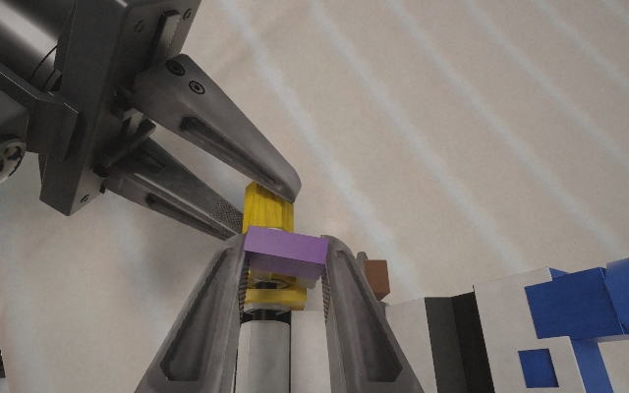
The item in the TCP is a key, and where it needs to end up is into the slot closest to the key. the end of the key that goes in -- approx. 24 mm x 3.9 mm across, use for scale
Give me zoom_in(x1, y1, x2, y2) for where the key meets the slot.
zoom_in(180, 180, 360, 360)
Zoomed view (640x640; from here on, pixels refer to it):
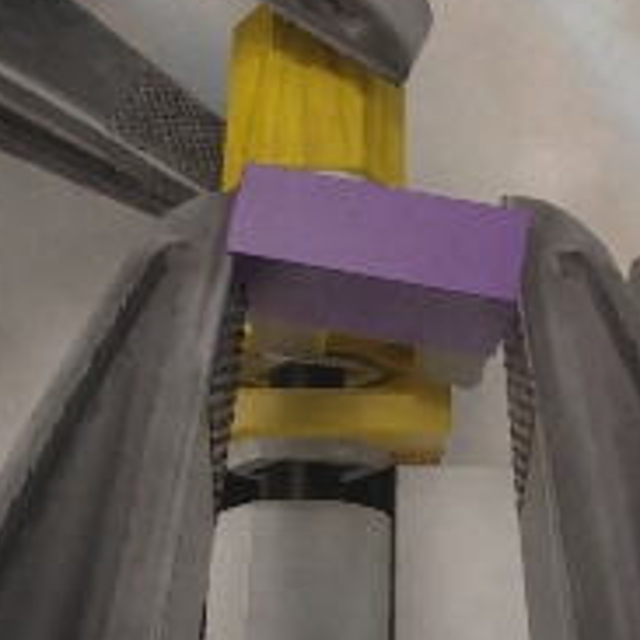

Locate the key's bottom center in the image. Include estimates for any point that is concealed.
(368, 360)

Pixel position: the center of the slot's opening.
(304, 363)

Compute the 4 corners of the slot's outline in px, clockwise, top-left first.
(191, 333), (418, 335), (418, 393), (186, 391)

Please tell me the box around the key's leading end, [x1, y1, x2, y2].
[263, 330, 472, 390]

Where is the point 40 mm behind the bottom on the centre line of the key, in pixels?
(379, 240)

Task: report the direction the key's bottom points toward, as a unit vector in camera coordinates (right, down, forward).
[-0.09, 0.44, 0.89]

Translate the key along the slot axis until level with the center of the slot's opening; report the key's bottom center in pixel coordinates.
(368, 362)

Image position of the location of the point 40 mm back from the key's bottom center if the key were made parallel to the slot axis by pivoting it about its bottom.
(378, 237)

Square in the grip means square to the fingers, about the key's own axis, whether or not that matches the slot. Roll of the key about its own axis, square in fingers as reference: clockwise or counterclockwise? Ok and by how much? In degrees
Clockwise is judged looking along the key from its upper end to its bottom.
clockwise, 8.9°

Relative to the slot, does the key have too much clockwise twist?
Yes.

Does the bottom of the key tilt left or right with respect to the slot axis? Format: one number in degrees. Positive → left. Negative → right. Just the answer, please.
0.0
